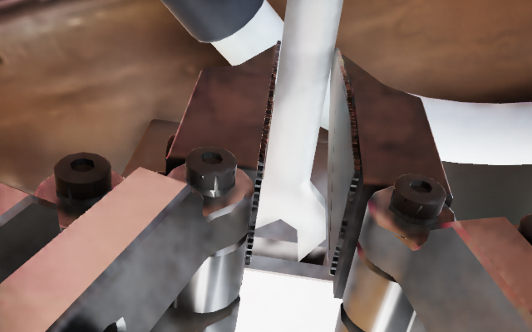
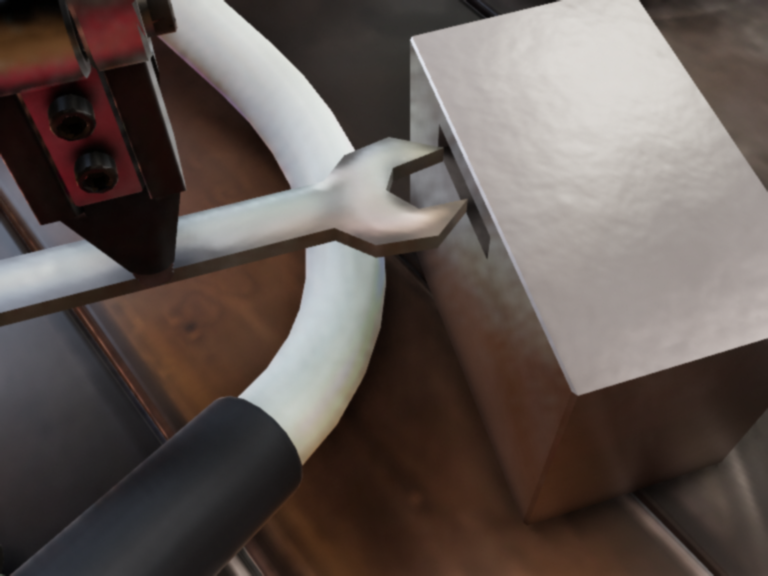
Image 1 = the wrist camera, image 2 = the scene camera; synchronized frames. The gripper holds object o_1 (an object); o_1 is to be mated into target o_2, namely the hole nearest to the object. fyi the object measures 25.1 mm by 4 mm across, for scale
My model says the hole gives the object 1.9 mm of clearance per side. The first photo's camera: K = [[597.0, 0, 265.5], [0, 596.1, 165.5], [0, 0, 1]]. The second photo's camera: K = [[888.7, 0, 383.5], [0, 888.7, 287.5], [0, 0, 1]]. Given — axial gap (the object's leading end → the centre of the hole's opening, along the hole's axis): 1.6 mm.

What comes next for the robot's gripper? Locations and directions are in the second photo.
Shift the object 2 mm down in the image and 3 mm away from the camera. Then slide it straight in.
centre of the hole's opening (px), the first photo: (274, 248)
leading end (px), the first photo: (273, 254)
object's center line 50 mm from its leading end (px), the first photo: (302, 88)
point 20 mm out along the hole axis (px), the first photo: (284, 190)
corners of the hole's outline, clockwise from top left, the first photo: (225, 232), (326, 247), (326, 266), (220, 250)
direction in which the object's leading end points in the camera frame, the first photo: [-0.12, 0.82, 0.56]
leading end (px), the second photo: (456, 180)
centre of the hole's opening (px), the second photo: (462, 190)
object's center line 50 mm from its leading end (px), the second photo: (196, 242)
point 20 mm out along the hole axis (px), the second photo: (364, 216)
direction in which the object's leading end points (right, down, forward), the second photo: [0.96, -0.25, 0.15]
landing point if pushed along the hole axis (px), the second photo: (464, 178)
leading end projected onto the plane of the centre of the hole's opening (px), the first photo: (272, 258)
